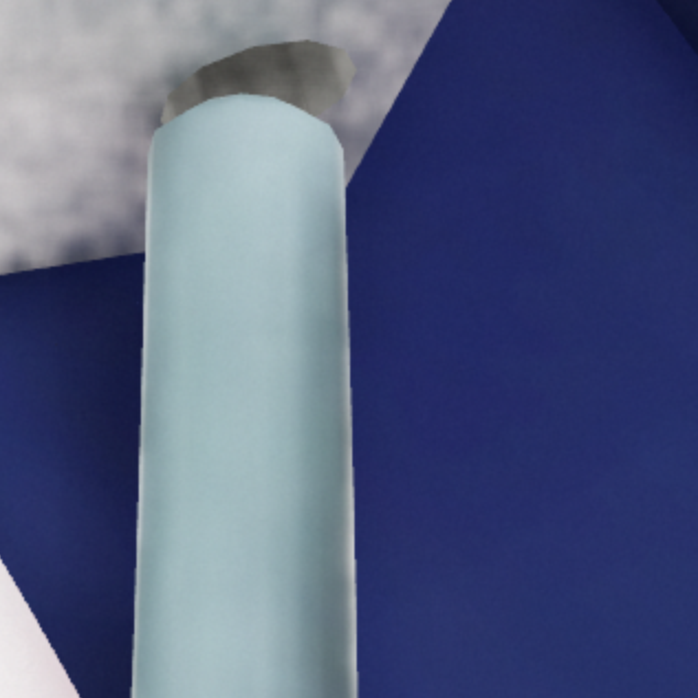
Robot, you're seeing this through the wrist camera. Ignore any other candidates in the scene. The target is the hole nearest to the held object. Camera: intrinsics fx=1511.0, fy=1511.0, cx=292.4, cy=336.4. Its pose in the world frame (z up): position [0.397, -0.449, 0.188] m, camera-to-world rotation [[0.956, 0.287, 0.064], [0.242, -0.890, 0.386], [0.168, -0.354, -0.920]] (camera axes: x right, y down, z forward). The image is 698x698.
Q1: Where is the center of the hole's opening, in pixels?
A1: [259, 95]
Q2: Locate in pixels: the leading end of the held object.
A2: [246, 126]
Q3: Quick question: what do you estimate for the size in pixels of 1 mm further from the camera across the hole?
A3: 4.9
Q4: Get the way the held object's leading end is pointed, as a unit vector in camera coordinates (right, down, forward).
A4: [0.00, -0.93, 0.38]
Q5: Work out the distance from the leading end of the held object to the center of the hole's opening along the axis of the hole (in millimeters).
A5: 2.8
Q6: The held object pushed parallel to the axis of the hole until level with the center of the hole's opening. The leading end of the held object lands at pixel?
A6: [238, 99]
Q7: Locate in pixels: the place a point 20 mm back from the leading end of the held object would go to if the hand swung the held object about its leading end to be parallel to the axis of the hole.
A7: [303, 323]
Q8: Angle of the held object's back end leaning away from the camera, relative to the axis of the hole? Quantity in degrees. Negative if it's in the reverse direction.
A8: -6
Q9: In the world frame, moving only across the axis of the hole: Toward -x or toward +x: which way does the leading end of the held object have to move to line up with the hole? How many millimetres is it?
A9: 1.7 mm +x
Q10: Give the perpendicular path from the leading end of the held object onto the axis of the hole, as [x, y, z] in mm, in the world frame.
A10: [1.7, 1.0, 0.2]
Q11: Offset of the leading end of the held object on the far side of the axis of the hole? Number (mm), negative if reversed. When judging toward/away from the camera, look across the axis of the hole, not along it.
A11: -0.3
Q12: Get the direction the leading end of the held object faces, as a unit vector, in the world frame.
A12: [-0.24, 0.97, -0.02]
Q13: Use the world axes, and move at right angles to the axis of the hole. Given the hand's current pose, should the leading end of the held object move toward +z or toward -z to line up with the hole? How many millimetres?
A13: 0.2 mm +z
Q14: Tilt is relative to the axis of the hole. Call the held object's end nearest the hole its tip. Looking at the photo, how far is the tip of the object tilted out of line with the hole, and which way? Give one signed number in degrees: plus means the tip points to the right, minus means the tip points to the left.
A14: 15°
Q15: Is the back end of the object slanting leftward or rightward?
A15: It slants leftward.
